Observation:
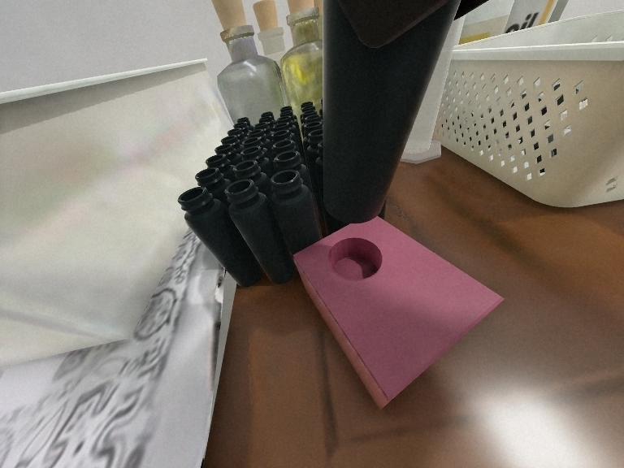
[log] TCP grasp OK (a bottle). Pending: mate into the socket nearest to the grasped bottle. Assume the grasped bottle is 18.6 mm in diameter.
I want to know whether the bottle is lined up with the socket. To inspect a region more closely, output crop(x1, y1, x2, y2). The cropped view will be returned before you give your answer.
crop(160, 0, 540, 380)
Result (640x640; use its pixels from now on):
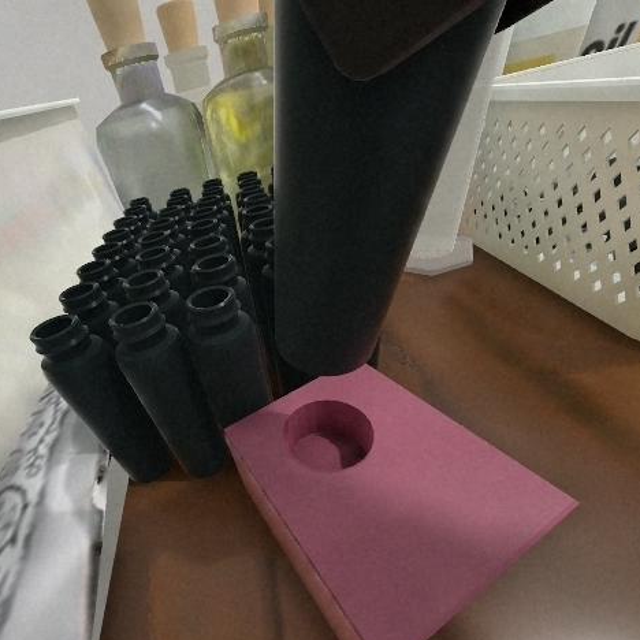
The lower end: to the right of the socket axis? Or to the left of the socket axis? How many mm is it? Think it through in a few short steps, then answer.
Lower end at (323,340), socket at (326,432)
Gap along the axis ≈ 28.4 mm
Pushed straight in, it lands at (326,432)
Its miss has a component of 0.2 px to the right
Scale that way ≈ 4.01 px/mm
Offset = 0.2 / 4.01 = 0.0 mm
Answer: 0.0 mm
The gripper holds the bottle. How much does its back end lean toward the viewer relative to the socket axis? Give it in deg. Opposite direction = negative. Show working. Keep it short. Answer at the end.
If it were straight, the bottle would be seen about 55° from end-on
It's seen about 44° from end-on
Its back end leans 55 - 44 = 11° toward the viewer, so its lower end points away from the viewer
Answer: 11
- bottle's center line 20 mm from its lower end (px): (340,240)
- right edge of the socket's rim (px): (374,431)
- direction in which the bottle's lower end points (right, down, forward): [0.05, 0.56, 0.82]
